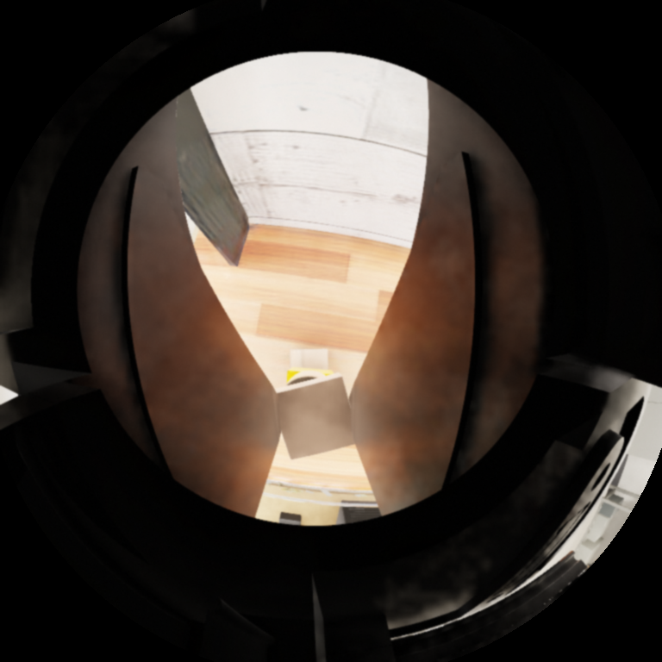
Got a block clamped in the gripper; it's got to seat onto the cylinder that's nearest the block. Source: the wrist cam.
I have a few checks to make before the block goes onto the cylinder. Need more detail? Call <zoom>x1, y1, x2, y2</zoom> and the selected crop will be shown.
<zoom>250, 340, 410, 500</zoom>
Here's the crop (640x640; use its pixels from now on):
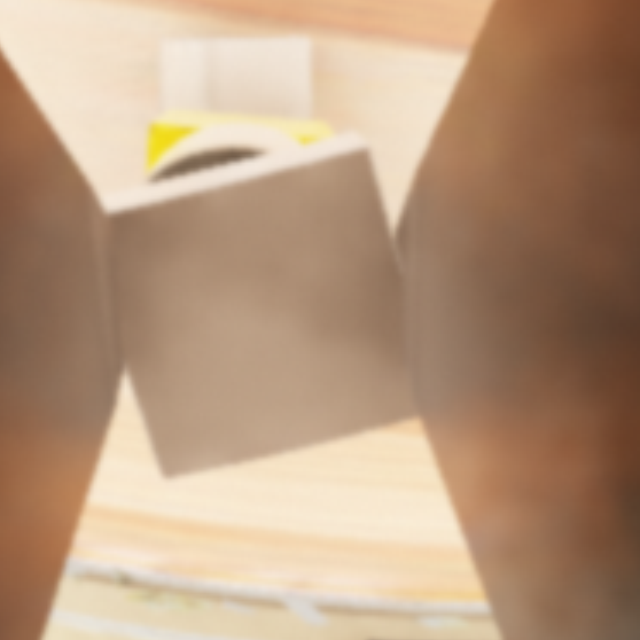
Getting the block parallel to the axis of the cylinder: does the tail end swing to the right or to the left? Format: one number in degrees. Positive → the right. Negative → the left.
0
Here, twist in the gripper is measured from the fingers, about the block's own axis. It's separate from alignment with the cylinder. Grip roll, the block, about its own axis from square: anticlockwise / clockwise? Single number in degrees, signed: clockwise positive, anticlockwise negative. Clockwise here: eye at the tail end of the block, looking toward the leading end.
-13
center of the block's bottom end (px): (262, 286)
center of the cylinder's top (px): (234, 271)
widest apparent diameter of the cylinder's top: 258 px
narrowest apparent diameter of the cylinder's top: 245 px
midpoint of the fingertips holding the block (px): (252, 280)
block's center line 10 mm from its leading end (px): (262, 310)
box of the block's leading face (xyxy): [100, 129, 420, 428]
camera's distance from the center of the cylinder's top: 11.5 cm
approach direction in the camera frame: [-0.06, 0.07, 1.00]
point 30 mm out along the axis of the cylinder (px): (226, 353)
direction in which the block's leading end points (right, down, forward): [-0.06, 0.07, 1.00]
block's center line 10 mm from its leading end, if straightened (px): (262, 310)
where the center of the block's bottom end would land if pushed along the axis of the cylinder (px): (262, 275)
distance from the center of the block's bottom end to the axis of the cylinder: 3 mm
